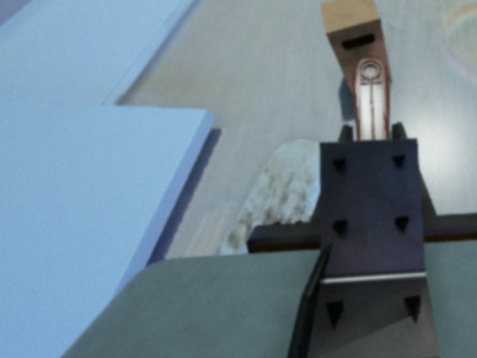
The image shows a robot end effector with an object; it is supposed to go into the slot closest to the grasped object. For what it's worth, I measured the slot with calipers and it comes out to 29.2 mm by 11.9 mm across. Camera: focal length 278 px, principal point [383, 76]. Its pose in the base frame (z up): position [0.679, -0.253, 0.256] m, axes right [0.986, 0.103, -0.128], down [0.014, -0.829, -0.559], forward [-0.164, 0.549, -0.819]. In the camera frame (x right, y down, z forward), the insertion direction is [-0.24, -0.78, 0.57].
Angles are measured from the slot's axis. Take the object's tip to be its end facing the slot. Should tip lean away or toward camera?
away
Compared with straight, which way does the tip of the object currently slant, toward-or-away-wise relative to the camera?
Toward the camera
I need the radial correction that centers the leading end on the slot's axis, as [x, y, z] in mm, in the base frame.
[-5.1, -1.9, 0.5]
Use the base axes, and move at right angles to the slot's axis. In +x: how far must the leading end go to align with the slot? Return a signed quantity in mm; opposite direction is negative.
-5
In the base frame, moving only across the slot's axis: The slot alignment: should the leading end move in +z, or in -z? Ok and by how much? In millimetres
0 mm
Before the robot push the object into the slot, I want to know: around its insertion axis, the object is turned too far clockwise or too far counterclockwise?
Too far clockwise
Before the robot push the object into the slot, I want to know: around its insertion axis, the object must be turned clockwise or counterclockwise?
Counterclockwise
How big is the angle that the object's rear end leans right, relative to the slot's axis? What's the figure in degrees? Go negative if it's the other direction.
-11
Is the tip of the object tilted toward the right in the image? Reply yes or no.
yes
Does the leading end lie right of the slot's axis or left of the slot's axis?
right
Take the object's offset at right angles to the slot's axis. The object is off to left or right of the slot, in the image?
Right
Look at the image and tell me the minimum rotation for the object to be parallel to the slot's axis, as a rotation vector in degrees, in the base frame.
[-4, -1, 11]
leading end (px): [369, 58]
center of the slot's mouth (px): [358, 41]
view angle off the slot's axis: 47°
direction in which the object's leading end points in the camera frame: [-0.06, -0.86, 0.50]
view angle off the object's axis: 56°
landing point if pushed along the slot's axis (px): [364, 40]
